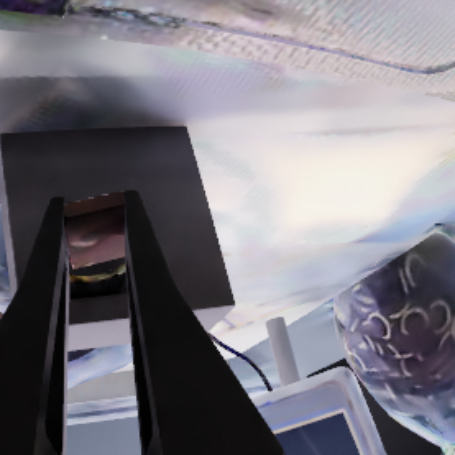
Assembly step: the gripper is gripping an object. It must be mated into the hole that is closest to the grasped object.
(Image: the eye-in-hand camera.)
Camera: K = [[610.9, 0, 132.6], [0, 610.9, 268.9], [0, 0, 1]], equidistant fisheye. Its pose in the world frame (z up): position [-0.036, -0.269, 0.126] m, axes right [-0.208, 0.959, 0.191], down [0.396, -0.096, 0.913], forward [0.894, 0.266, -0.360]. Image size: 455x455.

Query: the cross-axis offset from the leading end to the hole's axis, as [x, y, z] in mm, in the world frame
[0.0, -4.7, 2.1]
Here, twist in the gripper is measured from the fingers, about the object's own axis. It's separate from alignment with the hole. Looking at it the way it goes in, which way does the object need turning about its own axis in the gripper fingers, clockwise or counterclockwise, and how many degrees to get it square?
13° clockwise
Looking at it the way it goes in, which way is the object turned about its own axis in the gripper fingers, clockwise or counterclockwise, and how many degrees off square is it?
13° counterclockwise
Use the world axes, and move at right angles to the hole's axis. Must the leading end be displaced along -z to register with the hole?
No
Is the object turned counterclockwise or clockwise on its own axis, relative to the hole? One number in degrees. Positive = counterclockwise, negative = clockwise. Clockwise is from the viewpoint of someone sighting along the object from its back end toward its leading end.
+4
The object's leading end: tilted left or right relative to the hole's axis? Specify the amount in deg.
Right, 10 degrees
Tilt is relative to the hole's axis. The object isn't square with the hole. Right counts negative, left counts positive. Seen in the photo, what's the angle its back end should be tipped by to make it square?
-10°
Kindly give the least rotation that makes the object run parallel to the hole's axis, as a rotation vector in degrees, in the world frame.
[0, 2, -11]
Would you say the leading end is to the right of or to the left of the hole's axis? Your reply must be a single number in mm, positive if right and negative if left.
+3.0
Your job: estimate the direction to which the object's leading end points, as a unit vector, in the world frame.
[0.98, 0.19, 0.03]
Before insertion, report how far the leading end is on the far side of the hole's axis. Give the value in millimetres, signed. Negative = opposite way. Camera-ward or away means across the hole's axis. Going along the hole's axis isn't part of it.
+4.1
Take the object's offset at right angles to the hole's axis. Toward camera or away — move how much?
4.1 mm toward the camera.
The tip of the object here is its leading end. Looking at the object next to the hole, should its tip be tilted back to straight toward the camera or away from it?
Its tip should be tilted back toward the camera.
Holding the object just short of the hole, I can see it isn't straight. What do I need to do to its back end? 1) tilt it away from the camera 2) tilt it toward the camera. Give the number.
1
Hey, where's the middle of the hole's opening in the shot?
(86, 287)
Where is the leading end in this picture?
(100, 279)
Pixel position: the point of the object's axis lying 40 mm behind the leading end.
(95, 217)
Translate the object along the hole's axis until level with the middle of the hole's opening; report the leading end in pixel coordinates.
(100, 280)
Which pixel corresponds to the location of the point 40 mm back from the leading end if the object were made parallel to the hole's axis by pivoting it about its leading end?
(126, 217)
